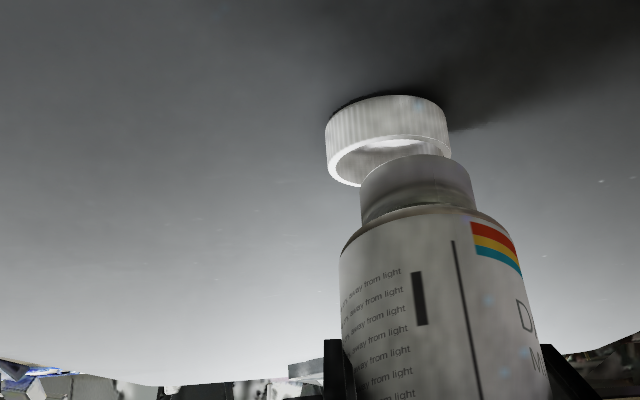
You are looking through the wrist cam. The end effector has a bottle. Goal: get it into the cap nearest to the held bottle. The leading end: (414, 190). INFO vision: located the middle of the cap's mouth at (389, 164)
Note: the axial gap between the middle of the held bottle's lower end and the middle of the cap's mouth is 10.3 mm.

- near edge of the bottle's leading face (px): (410, 155)
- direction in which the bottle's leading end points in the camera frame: [-0.02, -0.80, 0.60]
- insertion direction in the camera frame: [-0.07, -0.93, 0.37]
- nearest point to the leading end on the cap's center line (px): (392, 193)
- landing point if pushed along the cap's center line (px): (410, 161)

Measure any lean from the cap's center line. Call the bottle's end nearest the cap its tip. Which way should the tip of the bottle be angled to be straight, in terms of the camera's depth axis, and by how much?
Toward the camera, 16°

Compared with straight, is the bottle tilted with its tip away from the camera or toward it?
It's tilted with its tip away from the camera.
